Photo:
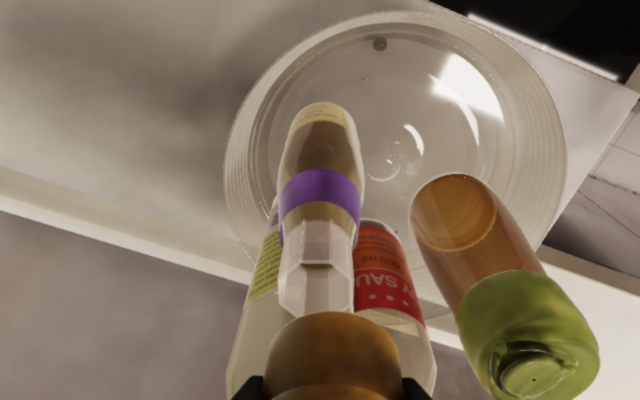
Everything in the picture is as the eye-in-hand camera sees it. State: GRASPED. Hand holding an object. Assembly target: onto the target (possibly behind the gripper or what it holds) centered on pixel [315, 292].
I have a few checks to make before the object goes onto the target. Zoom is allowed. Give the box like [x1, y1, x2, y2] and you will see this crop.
[220, 110, 510, 400]
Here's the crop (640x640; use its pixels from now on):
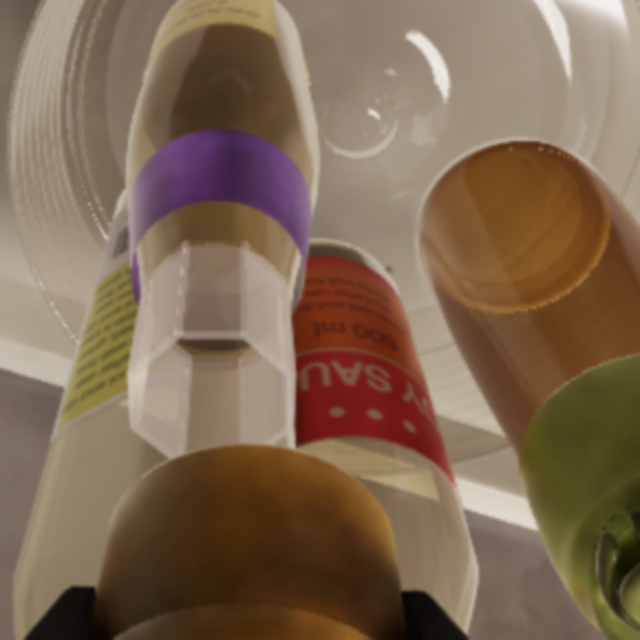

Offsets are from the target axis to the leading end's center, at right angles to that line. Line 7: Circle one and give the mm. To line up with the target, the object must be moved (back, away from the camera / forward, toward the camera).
Back, away from the camera, 8.3 mm

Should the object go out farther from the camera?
Yes

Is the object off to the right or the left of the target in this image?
The right

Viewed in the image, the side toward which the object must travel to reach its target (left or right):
Left

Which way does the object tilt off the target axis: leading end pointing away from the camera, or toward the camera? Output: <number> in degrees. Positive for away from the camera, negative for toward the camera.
-5

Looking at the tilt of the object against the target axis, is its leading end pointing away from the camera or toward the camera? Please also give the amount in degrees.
Toward, 5°
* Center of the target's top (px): [211, 401]
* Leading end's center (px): [249, 544]
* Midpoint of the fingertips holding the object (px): [246, 632]
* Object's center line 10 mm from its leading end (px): [248, 619]
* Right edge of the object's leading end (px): [393, 550]
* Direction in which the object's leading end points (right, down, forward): [0.04, -0.51, 0.86]

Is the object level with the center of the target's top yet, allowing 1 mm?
No
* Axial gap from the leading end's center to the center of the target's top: 37.9 mm
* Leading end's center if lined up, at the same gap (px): [202, 593]
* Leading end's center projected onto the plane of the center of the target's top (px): [247, 359]
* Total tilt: 5°
